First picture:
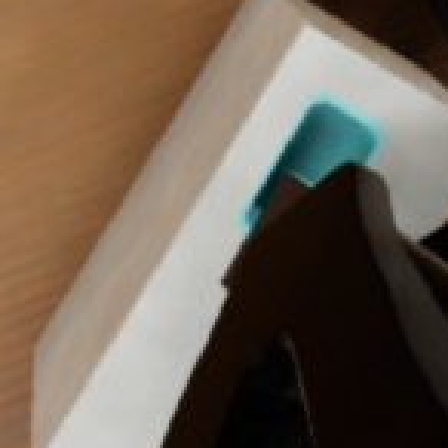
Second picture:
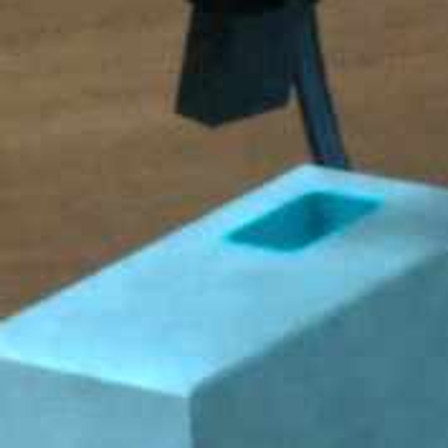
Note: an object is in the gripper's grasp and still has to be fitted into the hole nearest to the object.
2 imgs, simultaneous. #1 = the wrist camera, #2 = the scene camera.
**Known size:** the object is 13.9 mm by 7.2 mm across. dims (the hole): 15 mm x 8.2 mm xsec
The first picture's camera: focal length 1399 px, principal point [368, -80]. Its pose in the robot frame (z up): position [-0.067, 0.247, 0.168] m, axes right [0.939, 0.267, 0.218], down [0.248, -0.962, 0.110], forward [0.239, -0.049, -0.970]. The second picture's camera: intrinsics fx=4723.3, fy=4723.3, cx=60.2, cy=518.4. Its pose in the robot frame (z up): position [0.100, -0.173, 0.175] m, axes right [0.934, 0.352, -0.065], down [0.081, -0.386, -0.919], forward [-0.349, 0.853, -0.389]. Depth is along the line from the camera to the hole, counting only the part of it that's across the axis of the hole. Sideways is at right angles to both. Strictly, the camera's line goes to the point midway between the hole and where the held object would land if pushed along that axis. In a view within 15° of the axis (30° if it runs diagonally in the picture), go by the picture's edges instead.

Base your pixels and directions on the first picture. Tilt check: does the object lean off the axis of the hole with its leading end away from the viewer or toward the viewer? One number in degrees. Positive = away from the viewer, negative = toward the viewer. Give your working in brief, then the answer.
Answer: Leading end at [271, 236]
10 mm back along its center line: [313, 272]
If it were straight, that would be at [289, 274]
The difference has a component of 11.6 px away from the viewer
At about 10.93 px/mm, that's 11.6 / 10.93 = 1.1 mm
Its back end leans asin(1.1 / 10) = 6° that way, so its leading end points toward the viewer
Final answer: -6

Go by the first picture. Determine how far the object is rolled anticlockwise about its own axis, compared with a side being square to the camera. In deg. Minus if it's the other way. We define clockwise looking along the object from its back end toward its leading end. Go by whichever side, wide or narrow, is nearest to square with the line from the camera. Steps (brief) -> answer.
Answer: Across its leading end, its midline runs from [238, 293] to [304, 179]
Square to the camera, that would run from [229, 287] to [313, 185]
So it's rolled about 11° anticlockwise
Final answer: 11

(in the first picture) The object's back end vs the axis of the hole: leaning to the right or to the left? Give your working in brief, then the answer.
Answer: Leading end at [271, 236]
10 mm back along its center line: [313, 272]
If it were straight, that would be at [289, 274]
The difference has a component of 22.6 px to the right
At about 11.78 px/mm, that's 22.6 / 11.78 = 1.9 mm
Its back end leans asin(1.9 / 10) = 11° that way, so its leading end points to the left
Final answer: Right

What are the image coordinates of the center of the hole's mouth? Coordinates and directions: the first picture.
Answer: [311, 178]

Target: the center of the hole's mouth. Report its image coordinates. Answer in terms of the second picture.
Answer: [303, 221]

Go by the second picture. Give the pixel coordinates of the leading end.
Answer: [231, 108]

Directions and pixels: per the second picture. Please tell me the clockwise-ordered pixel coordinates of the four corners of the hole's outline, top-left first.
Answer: [219, 239], [312, 190], [385, 203], [294, 253]

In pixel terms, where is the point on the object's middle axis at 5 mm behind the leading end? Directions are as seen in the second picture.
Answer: [240, 56]

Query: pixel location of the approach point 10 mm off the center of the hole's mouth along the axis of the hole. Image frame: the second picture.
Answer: [298, 116]

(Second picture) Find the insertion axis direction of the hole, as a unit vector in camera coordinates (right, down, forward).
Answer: [0.07, 0.92, 0.39]

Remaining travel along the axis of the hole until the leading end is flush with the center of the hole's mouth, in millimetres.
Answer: 11.5 mm

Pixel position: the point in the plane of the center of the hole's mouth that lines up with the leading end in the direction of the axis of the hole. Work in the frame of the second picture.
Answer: [238, 229]

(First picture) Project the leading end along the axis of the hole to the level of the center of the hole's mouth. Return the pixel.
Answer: [254, 198]

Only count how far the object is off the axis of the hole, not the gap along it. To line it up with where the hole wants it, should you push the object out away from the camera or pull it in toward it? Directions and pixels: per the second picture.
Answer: Push out

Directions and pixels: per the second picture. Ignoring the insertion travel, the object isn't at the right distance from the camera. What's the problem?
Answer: It's too close to the camera.
